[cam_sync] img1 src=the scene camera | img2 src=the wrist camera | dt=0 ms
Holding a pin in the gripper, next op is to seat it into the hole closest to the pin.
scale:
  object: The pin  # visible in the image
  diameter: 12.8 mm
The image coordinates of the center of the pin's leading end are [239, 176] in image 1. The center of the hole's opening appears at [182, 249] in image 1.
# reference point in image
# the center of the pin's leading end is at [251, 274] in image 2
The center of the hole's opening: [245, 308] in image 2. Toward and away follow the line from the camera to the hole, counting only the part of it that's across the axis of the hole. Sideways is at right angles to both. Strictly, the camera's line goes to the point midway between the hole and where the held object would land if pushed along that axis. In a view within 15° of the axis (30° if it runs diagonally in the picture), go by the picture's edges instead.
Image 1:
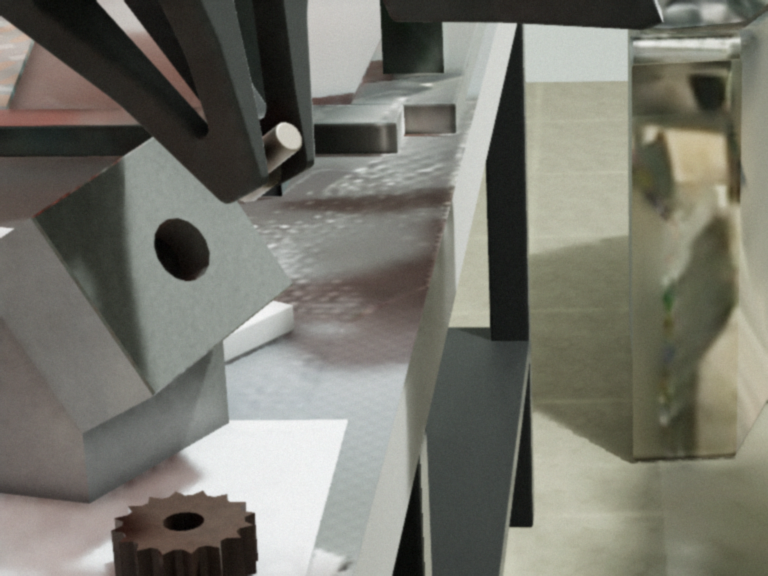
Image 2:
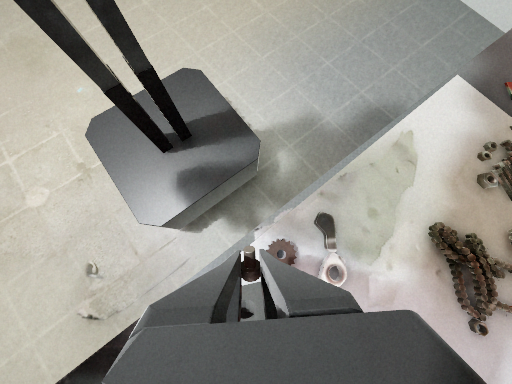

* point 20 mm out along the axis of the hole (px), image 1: [231, 219]
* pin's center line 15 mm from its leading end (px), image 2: [249, 255]
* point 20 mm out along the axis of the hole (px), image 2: [243, 286]
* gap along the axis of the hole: 35.0 mm
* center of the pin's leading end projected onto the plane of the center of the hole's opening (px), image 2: [253, 316]
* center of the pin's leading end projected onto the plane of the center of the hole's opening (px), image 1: [151, 230]
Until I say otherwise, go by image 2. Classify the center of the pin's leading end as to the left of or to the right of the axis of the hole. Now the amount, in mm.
right, 5.5 mm
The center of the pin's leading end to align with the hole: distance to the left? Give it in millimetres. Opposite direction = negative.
5.5
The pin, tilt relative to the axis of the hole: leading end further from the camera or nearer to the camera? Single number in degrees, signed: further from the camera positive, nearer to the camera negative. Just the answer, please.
4.6
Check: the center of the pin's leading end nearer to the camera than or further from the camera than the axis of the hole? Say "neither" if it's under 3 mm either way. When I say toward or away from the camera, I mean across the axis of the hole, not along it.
nearer
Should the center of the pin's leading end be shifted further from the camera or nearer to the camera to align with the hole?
further
